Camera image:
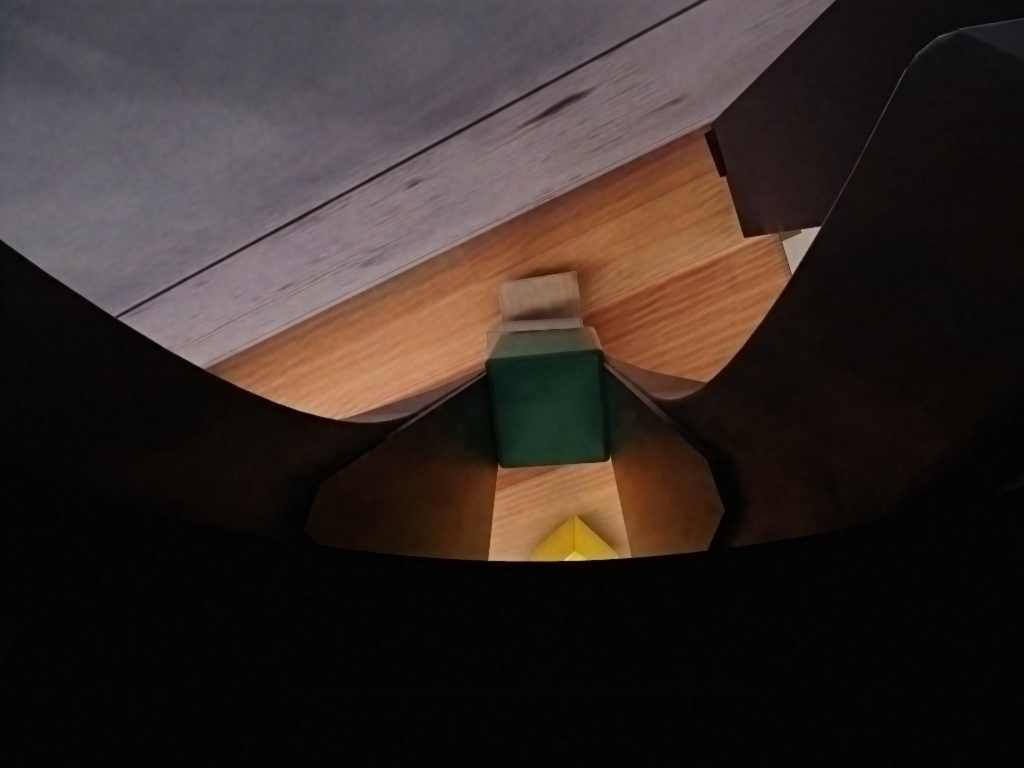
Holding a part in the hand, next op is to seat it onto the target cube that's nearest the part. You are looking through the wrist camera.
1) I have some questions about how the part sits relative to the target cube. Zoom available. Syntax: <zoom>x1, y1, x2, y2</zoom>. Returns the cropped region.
<zoom>400, 270, 630, 500</zoom>
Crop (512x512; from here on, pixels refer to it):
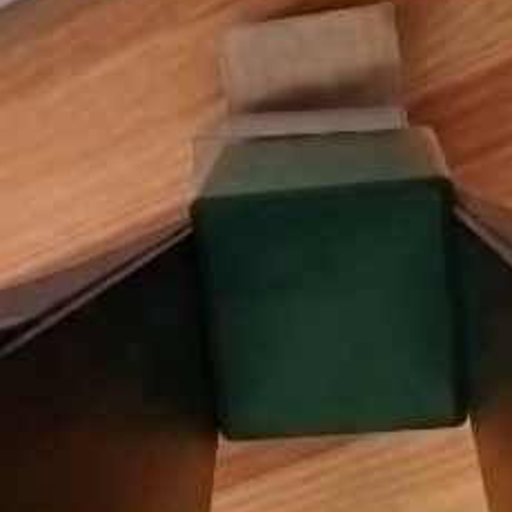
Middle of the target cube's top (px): (299, 240)
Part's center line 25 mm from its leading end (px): (331, 309)
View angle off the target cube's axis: 13.7°
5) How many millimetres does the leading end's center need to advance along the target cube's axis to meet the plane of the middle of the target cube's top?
Unclear when looking along the axis: roughly 0 to 8 mm. A side view would settle it.
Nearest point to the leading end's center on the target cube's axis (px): (297, 247)
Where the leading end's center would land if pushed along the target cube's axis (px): (334, 233)
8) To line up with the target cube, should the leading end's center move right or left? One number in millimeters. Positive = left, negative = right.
+4.9
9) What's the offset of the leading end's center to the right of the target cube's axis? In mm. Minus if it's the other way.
+4.9
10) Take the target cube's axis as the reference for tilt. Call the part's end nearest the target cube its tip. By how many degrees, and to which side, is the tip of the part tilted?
1.6° to the left
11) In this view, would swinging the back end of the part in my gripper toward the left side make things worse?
No
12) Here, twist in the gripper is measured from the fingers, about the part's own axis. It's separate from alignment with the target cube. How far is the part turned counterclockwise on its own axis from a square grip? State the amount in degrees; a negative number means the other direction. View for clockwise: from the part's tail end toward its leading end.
-0.3
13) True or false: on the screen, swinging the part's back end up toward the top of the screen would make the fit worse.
False
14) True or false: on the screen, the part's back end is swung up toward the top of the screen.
False
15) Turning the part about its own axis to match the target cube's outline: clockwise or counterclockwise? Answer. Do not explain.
Clockwise
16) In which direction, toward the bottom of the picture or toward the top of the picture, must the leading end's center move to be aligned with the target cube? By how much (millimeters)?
Down, 1.1 mm
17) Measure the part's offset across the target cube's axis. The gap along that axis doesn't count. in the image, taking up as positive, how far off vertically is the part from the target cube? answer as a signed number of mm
+1.1 mm
